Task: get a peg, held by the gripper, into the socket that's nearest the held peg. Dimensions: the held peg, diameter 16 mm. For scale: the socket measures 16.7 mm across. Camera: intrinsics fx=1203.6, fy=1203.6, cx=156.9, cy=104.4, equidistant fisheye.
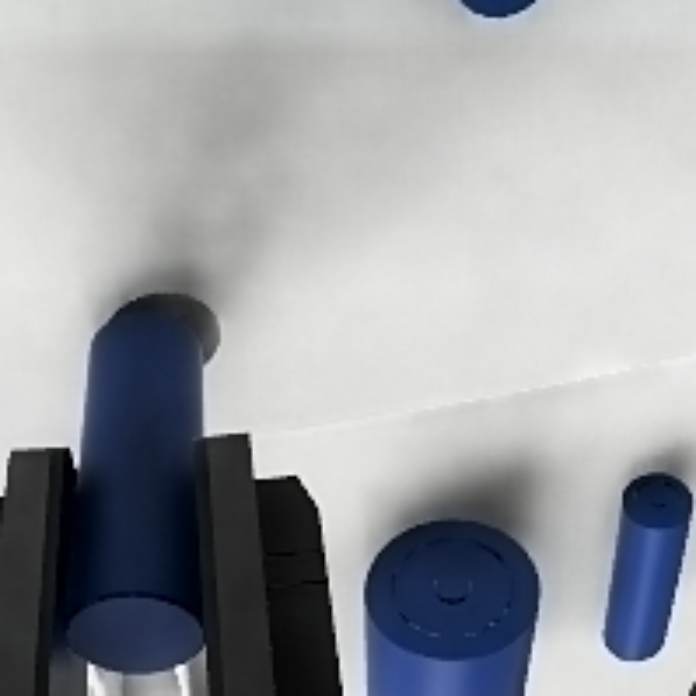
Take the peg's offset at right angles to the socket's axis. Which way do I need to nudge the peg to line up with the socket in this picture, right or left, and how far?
Right, 3 mm

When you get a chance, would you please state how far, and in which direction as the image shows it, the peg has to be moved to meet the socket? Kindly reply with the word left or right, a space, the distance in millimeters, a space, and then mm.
right 3 mm

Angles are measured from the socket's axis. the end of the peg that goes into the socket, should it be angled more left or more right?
left

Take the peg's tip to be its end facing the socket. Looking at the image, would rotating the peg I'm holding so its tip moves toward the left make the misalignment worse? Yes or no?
No

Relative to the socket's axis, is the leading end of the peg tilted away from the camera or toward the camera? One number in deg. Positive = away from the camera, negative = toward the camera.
+2

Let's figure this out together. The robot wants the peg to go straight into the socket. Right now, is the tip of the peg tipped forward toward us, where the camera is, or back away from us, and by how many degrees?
Back away from us, 2 degrees.

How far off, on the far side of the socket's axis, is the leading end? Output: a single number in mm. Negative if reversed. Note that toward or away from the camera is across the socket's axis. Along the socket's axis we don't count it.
-1
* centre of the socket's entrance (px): (162, 338)
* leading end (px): (146, 353)
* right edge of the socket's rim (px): (221, 332)
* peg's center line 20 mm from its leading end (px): (142, 454)
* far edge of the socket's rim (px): (167, 381)
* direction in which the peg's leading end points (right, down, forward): [0.02, -0.48, 0.87]
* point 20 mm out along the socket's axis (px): (174, 437)
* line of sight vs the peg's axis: 41°
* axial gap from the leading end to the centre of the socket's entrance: 4 mm
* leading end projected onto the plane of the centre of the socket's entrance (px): (144, 335)
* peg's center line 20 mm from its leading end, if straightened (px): (156, 456)
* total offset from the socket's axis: 3 mm
